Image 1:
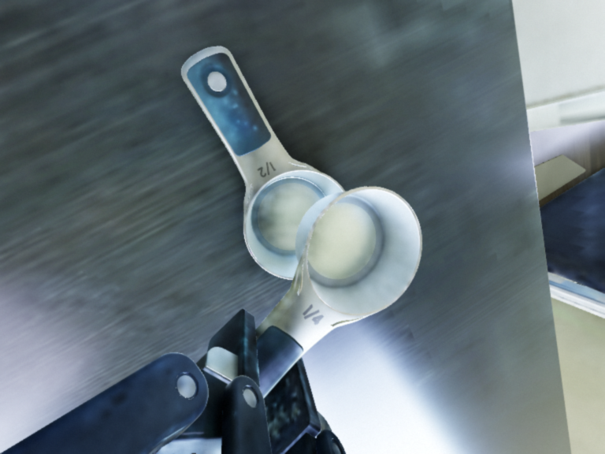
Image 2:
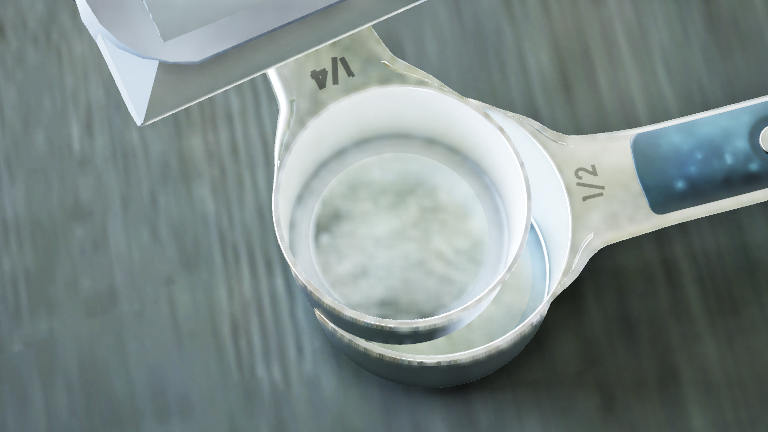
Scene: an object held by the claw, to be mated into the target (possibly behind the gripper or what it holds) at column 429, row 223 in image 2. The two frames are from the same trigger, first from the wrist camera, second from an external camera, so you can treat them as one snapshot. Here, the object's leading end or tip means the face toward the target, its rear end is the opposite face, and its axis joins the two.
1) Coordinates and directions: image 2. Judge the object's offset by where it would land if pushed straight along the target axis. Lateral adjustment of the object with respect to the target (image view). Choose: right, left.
Right
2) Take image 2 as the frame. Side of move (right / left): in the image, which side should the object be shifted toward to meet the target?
Right
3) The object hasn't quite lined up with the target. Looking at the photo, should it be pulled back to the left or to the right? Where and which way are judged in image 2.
It should be pulled back to the right.
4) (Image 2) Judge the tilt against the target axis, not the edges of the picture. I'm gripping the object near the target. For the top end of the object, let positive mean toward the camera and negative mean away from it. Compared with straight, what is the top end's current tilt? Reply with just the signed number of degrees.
4.1
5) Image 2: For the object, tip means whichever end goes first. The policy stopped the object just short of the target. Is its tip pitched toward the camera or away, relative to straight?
Its tip is pitched away from the camera.
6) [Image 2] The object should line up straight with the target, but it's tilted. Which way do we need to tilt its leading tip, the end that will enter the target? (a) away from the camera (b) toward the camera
b
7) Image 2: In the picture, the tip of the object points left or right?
left
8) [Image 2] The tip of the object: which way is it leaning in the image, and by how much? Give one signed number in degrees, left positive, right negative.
2.7°
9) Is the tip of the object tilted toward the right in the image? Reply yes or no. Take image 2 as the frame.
no
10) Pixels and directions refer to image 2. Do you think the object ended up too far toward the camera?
Yes
